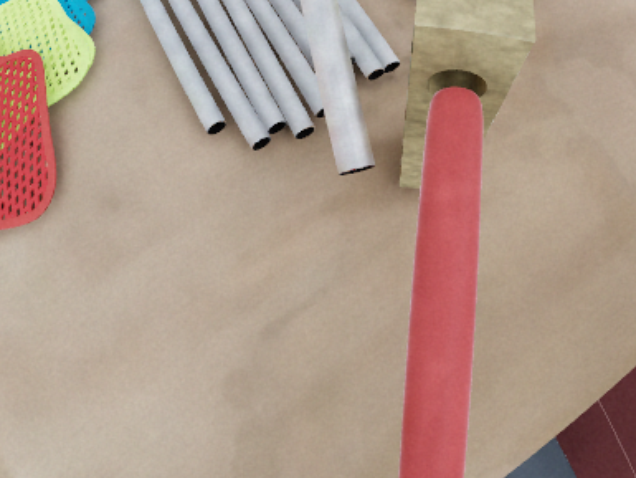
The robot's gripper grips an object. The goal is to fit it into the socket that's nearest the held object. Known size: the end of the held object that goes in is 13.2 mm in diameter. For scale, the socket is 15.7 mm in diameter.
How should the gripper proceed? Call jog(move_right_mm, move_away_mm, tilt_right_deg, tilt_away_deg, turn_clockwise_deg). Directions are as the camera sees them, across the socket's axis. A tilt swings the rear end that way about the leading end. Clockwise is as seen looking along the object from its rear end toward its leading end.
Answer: jog(-0.2, 5.5, 1, 4, 0)
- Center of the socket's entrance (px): [456, 86]
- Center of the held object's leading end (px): [456, 99]
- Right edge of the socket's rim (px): [487, 88]
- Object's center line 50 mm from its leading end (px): [443, 299]
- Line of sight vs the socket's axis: 56 degrees
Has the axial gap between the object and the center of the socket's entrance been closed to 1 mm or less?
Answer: No
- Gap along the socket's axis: 8 mm
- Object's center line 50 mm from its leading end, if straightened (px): [447, 301]
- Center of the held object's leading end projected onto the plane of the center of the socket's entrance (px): [457, 75]
